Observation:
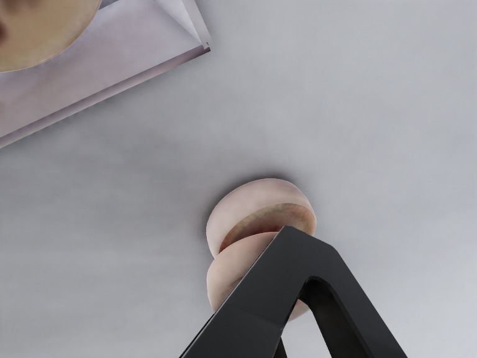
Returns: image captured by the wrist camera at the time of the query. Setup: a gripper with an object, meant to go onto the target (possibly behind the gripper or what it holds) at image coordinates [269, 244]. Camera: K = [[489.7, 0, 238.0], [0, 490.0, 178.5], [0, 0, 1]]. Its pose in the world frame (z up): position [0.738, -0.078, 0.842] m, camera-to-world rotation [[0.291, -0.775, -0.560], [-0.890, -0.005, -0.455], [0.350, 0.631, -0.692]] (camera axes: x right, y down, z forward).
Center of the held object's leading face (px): (260, 265)
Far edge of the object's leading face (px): (274, 291)
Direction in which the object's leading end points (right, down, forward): [-0.21, -0.68, 0.70]
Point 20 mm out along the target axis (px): (307, 313)
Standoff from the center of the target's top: 3.0 mm
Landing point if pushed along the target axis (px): (255, 255)
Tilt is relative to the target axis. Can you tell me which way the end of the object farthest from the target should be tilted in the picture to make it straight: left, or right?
Right
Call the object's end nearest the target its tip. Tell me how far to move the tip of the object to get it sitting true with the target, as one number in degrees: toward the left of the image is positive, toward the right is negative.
8°
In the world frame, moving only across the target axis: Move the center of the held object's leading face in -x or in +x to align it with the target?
+x
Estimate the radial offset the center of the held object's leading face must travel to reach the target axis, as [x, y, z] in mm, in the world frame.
[3.7, -2.4, 0.0]
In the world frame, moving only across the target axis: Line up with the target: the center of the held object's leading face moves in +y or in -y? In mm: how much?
2.4 mm -y
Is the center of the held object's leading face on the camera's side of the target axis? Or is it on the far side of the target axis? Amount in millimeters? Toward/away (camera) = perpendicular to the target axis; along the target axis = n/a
1.5 mm to the far side
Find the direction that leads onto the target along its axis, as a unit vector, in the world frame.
[0.00, 0.00, -1.00]
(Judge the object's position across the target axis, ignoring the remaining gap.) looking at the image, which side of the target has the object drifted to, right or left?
left
